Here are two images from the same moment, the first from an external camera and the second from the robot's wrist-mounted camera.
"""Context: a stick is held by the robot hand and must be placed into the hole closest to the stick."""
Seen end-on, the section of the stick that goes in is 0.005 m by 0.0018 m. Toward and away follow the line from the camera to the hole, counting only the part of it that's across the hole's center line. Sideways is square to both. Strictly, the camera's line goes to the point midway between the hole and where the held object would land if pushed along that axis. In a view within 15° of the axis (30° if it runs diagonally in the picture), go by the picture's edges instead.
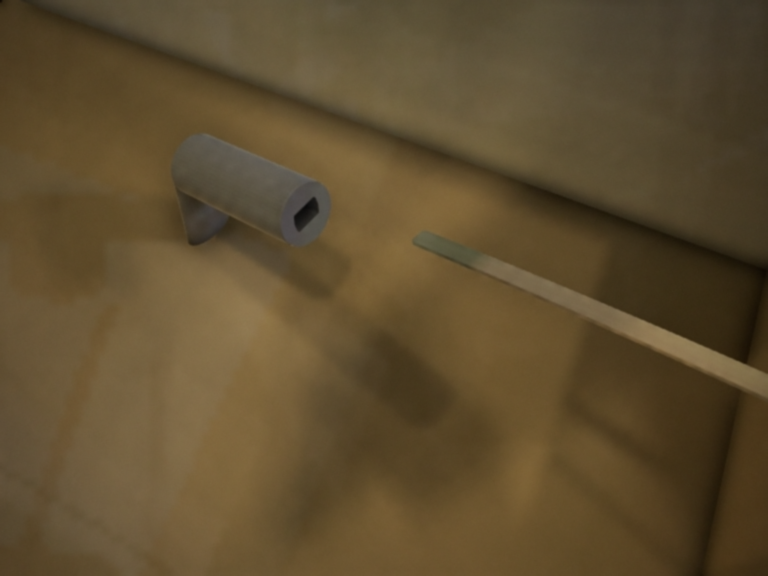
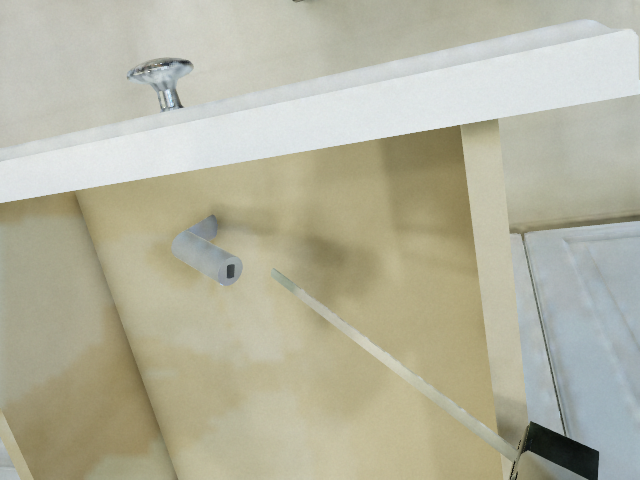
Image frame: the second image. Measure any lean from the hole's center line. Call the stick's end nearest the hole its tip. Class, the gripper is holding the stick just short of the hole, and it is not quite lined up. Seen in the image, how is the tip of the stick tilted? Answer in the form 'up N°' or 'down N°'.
up 7°
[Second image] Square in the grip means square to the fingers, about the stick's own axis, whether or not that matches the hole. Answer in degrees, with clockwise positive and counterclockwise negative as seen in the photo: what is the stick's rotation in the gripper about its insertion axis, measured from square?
+6°
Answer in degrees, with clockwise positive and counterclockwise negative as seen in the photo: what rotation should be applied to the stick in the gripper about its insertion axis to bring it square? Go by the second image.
-6°
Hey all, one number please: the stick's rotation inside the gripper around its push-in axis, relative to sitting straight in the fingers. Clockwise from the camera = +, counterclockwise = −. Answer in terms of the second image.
6°
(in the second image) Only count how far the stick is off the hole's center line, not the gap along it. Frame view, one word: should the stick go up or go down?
down
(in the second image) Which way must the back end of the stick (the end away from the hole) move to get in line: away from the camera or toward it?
Away from the camera
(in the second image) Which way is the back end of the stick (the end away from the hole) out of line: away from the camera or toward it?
Toward it
